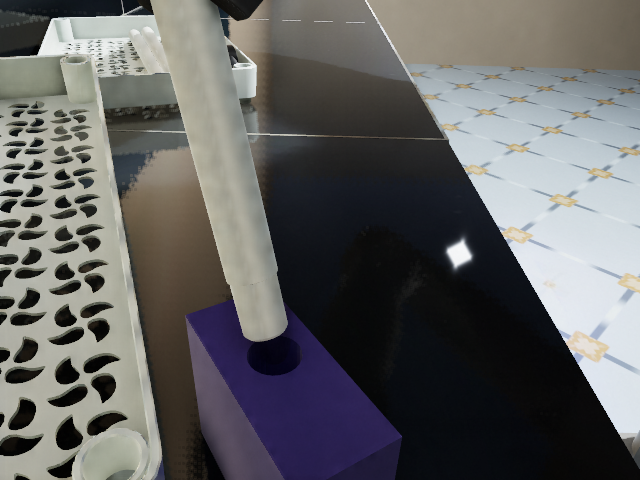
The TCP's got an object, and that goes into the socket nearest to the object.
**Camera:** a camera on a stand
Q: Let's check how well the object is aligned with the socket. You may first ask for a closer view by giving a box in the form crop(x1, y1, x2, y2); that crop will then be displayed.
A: crop(150, 170, 410, 430)
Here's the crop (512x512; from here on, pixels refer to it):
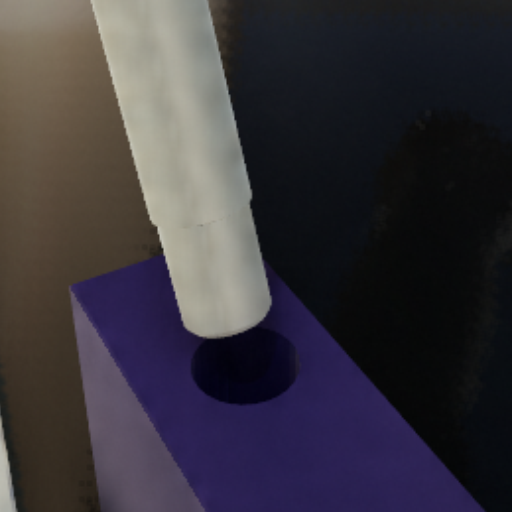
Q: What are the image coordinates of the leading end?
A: (229, 317)
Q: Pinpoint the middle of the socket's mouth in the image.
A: (245, 363)
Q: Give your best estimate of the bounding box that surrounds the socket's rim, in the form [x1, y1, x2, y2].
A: [190, 326, 299, 404]
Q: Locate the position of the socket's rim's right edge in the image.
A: (300, 361)
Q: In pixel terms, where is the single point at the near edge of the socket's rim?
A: (247, 404)
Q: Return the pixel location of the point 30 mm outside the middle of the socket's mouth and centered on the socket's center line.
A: (241, 189)
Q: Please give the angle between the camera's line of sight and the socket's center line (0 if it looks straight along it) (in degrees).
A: 45.6 degrees
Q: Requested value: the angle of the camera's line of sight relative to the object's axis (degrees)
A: 64.3 degrees
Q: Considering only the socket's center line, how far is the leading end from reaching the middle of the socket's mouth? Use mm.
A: 4.9 mm
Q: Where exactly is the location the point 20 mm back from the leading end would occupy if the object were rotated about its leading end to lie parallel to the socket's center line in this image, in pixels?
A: (225, 203)
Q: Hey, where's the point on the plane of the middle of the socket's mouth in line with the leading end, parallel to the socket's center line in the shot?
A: (229, 343)
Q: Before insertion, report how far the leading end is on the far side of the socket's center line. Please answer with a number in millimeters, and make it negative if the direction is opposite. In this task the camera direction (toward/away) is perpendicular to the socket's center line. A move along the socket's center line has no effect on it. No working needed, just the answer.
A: +4.4
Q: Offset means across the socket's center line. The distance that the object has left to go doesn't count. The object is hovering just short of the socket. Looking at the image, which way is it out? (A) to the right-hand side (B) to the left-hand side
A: B
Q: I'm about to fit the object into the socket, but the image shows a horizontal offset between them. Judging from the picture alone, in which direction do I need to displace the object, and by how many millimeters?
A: Right, 2.2 mm.
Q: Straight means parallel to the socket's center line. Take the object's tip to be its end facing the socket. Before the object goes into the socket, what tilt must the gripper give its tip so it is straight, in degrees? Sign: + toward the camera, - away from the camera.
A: -15.5°
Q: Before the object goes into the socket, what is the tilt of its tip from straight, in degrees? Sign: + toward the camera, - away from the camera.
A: +15.5°
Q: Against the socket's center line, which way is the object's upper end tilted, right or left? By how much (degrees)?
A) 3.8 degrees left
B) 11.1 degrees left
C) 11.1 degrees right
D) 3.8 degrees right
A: B
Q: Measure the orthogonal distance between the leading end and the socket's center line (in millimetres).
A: 4.9 mm
